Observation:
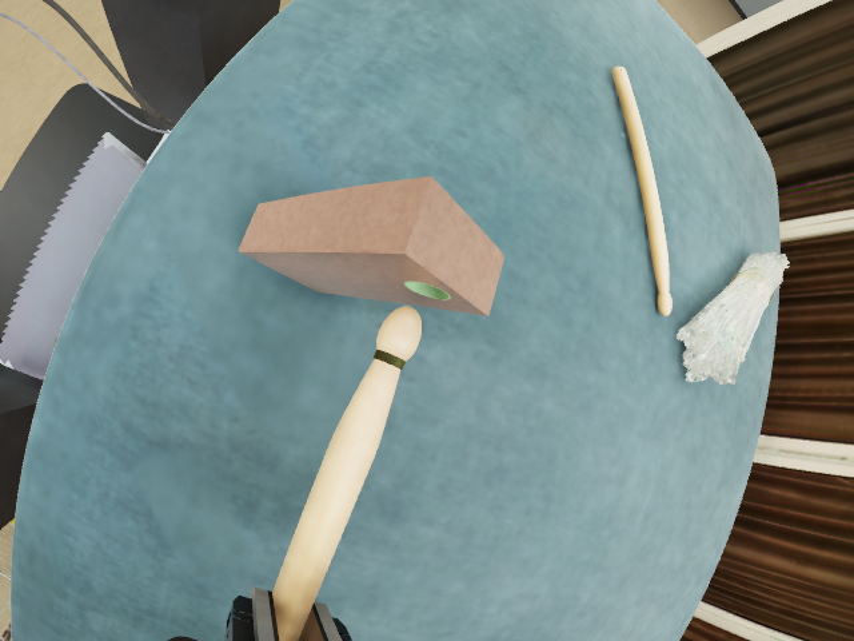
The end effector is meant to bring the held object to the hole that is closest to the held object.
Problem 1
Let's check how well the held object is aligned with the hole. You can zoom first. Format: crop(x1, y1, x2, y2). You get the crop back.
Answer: crop(270, 220, 520, 470)
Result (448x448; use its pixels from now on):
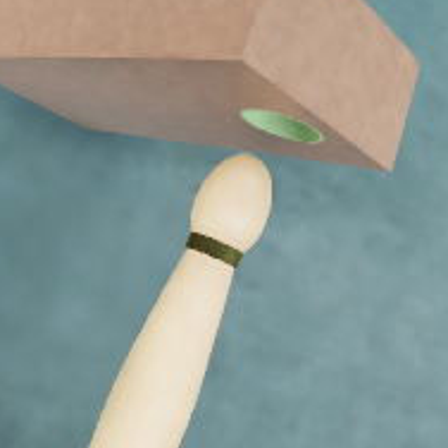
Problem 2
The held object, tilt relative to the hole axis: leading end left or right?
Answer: Right
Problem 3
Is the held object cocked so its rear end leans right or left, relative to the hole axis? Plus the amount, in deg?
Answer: 5° left
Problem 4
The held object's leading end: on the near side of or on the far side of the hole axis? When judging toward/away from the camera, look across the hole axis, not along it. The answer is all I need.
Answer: Far side
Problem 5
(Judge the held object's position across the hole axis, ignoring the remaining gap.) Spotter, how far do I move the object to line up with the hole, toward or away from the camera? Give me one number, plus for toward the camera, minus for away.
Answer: +8.4 mm
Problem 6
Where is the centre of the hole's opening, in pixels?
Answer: (281, 126)
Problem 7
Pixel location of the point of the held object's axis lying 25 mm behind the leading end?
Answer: (202, 278)
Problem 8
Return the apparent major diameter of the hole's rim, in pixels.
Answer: 80
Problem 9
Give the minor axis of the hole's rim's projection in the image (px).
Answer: 20
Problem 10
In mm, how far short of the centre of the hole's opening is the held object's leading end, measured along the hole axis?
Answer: 5.3 mm
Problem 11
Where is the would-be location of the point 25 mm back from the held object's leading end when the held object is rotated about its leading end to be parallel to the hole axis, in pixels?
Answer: (213, 282)
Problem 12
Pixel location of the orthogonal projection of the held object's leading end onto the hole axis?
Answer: (273, 154)
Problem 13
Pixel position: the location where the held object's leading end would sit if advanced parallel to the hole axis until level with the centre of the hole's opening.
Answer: (261, 131)
